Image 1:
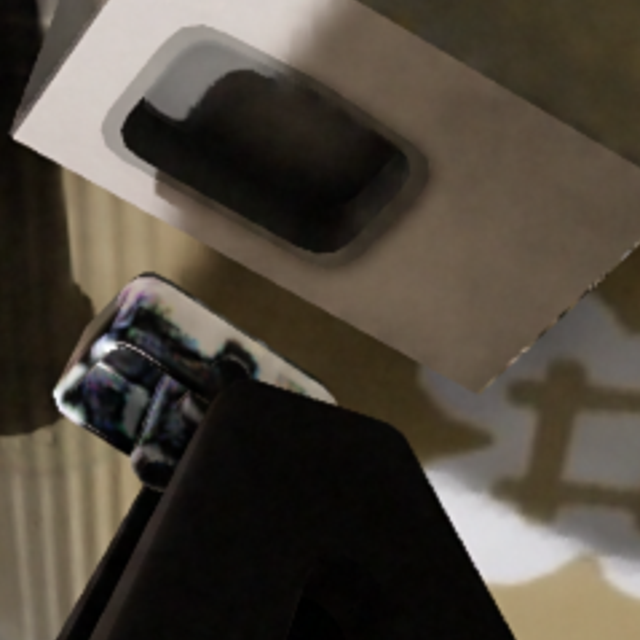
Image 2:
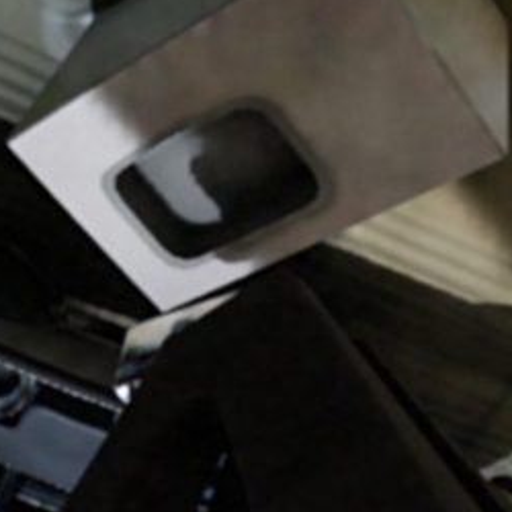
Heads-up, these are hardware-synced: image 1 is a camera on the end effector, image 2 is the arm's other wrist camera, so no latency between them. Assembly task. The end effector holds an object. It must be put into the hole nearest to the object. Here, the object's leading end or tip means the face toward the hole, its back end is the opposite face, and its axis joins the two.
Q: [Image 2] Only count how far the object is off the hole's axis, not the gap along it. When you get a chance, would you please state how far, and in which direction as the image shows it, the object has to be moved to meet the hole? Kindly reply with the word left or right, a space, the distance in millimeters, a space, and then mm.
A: left 6.4 mm

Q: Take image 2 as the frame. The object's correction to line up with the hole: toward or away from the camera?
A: Toward

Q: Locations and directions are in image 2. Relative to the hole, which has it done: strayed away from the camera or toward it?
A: away

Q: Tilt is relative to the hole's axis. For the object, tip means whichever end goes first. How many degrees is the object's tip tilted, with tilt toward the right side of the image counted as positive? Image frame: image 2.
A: 2°

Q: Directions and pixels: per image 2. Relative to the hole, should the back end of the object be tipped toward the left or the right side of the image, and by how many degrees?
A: Toward the right side, 2 degrees

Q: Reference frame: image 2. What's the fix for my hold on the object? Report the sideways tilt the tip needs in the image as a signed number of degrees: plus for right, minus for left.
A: -2°

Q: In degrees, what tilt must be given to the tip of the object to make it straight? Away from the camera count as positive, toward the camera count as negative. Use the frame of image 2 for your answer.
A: +6°

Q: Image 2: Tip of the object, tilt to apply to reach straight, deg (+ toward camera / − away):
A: -6°
